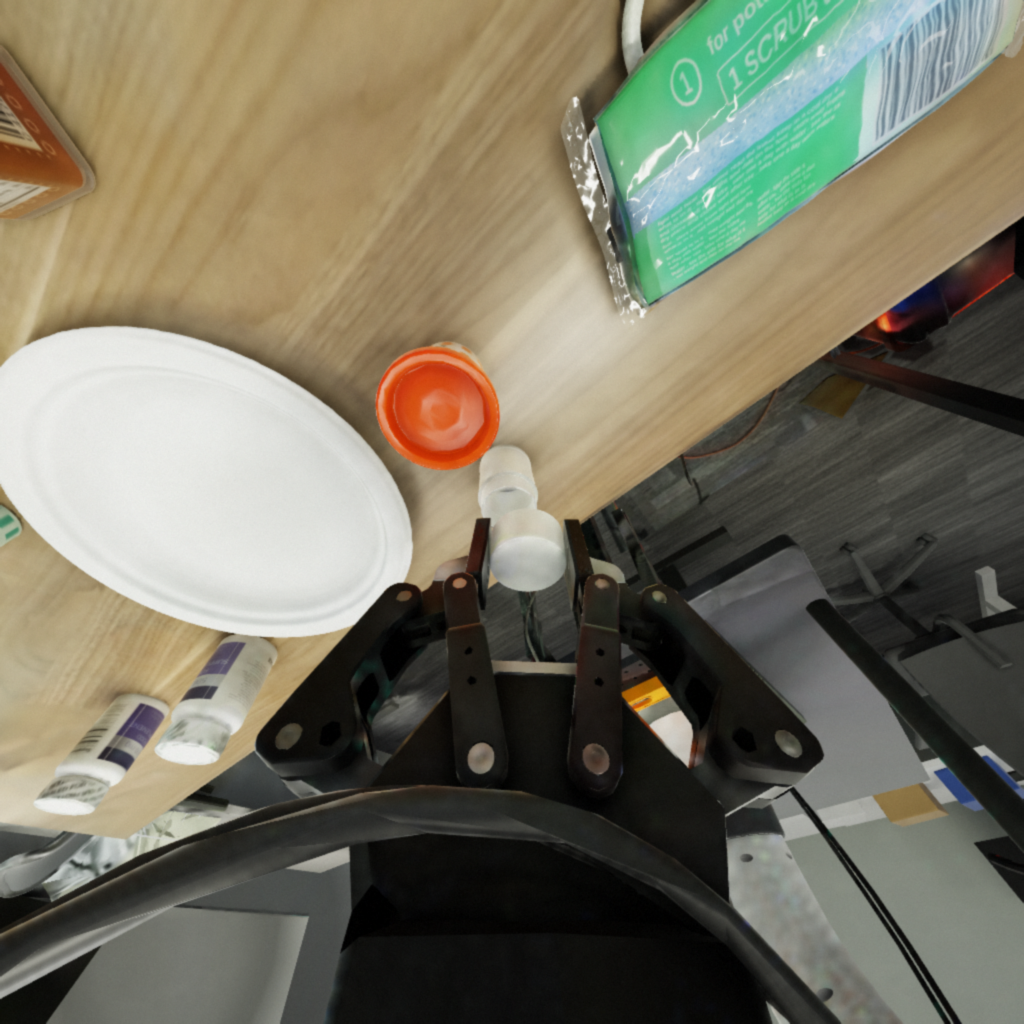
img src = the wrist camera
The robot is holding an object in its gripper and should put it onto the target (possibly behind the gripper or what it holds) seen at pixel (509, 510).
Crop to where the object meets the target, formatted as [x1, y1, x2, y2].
[450, 450, 610, 610]
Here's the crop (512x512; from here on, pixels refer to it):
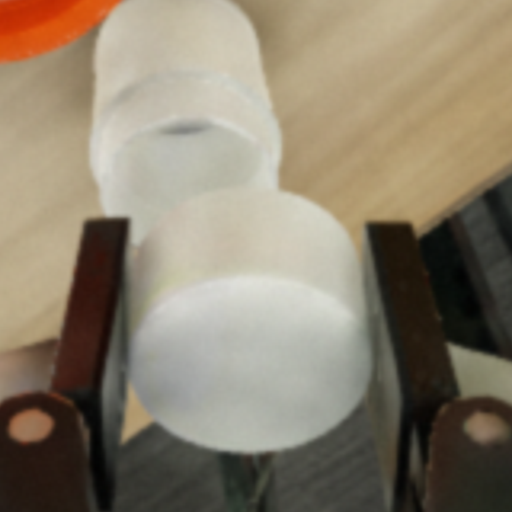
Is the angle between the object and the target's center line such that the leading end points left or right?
right
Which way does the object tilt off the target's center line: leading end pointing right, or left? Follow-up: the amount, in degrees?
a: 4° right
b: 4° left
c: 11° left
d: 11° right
a
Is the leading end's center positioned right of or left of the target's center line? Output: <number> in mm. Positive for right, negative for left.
7.3
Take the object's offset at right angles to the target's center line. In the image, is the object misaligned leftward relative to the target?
No
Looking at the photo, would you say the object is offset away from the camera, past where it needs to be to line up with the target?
No
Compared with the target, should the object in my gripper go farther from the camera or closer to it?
It should go farther from the camera.
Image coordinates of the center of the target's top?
[189, 192]
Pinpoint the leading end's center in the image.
[246, 276]
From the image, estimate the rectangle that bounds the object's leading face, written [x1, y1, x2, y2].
[134, 185, 359, 358]
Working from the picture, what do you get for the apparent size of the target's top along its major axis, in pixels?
179
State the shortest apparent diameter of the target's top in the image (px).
147
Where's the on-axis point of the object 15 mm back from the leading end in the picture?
[248, 349]
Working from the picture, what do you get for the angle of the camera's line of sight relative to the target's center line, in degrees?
35
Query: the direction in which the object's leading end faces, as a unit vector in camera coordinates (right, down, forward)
[0.01, -0.60, 0.80]
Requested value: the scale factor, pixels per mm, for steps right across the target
6.1
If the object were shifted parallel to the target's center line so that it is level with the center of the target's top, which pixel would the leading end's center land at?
[232, 174]
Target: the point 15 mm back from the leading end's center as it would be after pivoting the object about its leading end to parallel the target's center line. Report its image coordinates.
[255, 348]
